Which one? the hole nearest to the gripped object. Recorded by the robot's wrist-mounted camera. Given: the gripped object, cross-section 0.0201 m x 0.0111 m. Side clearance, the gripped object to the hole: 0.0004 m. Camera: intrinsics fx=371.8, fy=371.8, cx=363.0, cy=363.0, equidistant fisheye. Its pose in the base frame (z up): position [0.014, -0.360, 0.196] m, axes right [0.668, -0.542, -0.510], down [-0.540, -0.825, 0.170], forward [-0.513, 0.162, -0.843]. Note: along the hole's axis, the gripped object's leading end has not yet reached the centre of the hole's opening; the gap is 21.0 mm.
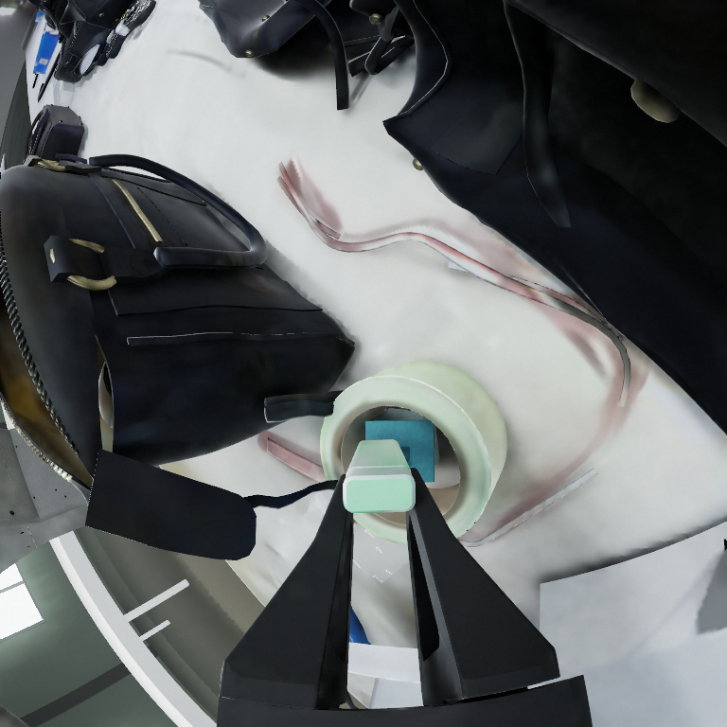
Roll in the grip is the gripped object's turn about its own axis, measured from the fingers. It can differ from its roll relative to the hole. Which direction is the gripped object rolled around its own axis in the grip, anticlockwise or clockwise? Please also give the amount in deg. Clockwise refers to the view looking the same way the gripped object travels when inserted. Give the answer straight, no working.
0°
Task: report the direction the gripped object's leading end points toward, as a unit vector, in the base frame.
[-0.54, 0.06, -0.84]
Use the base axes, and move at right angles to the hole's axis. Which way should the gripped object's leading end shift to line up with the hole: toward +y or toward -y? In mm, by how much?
9 mm -y
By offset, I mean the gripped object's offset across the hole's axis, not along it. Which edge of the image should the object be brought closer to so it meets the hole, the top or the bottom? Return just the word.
bottom
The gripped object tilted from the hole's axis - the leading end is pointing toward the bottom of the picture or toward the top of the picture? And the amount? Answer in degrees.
4° up
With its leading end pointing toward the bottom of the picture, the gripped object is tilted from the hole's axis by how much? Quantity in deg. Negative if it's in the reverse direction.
-4
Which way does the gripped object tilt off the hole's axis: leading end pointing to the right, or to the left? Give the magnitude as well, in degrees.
1° left
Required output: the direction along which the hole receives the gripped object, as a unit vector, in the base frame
[-0.56, 0.00, -0.83]
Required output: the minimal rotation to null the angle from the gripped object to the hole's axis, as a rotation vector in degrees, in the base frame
[-3, 2, 2]
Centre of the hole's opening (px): (393, 457)
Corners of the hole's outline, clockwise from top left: (375, 447), (412, 446), (412, 467), (375, 468)
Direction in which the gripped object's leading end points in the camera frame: [0.04, 0.09, 0.99]
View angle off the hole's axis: 6°
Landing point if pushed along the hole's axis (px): (378, 447)
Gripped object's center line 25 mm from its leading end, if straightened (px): (378, 454)
